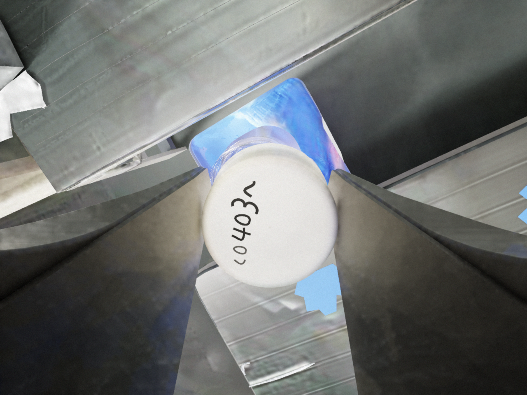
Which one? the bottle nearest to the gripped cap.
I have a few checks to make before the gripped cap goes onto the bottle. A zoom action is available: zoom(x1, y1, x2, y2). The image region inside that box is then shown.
zoom(180, 70, 470, 360)
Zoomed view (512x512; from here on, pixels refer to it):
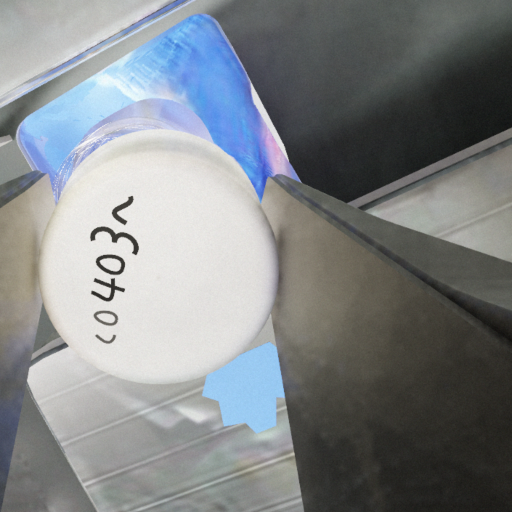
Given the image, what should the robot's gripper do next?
Tilt the gripped cap's back end 9° left, pivoting on its leading end. Move the gripped cap 15.2 mm left. Then push it straight on.
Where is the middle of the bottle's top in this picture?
(115, 201)
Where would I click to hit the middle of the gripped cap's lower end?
(158, 232)
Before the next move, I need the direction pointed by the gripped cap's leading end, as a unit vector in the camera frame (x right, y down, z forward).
[0.02, -0.27, 0.96]
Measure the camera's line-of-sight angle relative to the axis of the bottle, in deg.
17
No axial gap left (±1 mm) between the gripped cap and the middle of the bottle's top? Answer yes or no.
No
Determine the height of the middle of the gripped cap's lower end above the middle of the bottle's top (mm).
29.5
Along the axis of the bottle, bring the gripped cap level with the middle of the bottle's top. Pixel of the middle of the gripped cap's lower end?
(177, 202)
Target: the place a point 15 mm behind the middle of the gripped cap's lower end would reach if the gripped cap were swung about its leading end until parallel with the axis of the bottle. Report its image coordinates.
(145, 253)
